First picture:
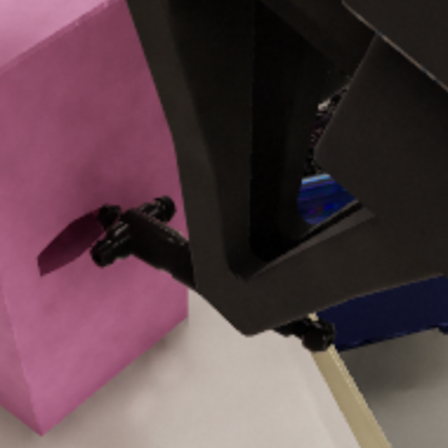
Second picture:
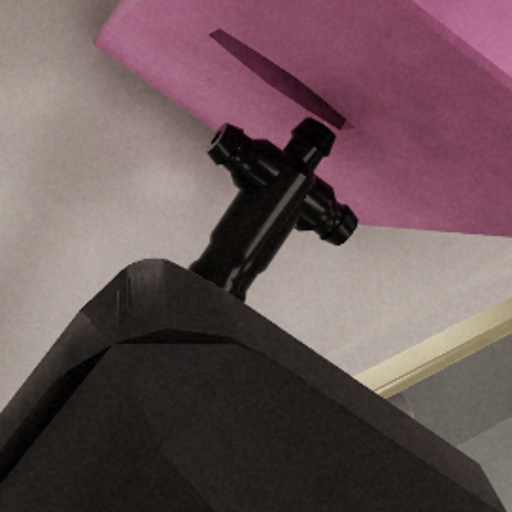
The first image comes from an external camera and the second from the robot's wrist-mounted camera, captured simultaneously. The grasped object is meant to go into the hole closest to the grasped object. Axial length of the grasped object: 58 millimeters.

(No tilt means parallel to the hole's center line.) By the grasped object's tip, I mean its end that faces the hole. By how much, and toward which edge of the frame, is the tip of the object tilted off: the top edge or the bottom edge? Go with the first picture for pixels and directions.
2° toward the top edge

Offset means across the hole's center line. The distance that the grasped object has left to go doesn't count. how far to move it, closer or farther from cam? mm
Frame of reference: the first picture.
closer, 1.7 mm

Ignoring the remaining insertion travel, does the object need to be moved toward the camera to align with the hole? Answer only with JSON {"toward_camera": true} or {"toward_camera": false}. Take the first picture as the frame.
{"toward_camera": true}

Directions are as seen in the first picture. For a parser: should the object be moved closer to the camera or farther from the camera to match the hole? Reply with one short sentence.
It should be moved closer to the camera.

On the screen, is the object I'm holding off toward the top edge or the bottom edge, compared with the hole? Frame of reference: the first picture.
top

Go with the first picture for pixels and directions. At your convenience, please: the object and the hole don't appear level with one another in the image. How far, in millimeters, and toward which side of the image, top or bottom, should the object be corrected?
Toward the bottom, 7.4 mm
